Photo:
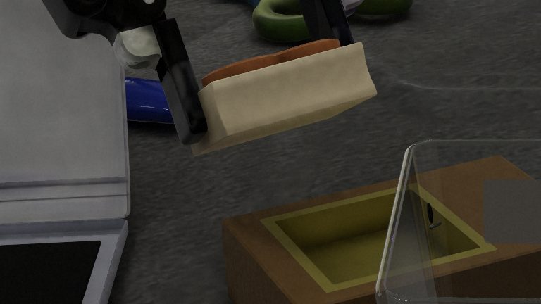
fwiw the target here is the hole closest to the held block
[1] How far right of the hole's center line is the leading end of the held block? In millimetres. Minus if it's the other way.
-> -27.9
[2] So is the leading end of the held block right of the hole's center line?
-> no
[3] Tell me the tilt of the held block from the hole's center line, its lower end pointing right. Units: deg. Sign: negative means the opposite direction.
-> 13
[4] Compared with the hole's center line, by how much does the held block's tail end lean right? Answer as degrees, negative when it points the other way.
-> -13
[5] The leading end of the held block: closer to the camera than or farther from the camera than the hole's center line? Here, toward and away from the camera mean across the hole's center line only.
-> farther
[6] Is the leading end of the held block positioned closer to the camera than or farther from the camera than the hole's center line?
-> farther
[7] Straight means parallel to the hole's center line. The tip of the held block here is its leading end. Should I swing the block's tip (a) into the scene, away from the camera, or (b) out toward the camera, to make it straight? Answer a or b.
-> a
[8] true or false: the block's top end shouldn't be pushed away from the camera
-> true
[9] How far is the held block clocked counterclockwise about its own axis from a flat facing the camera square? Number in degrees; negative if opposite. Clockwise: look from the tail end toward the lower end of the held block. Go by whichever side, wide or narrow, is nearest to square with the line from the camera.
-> 17
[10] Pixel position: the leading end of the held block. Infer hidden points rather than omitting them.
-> x=282, y=126
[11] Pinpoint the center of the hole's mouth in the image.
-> x=374, y=234
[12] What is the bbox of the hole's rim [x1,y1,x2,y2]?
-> [274, 189, 480, 284]
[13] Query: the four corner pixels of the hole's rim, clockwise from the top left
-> x=274, y=221, x=411, y=189, x=480, y=247, x=333, y=284
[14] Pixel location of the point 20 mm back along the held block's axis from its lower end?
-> x=264, y=68
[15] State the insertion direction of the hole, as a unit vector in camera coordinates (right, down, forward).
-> [0.08, 0.92, 0.39]
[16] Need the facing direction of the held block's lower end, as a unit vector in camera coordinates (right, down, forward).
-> [0.29, 0.96, -0.05]
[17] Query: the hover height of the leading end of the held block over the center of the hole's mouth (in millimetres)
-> 38.1 mm
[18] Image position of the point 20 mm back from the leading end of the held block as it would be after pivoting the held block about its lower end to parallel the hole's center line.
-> x=278, y=69
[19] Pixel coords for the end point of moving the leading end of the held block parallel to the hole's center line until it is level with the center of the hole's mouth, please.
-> x=290, y=230
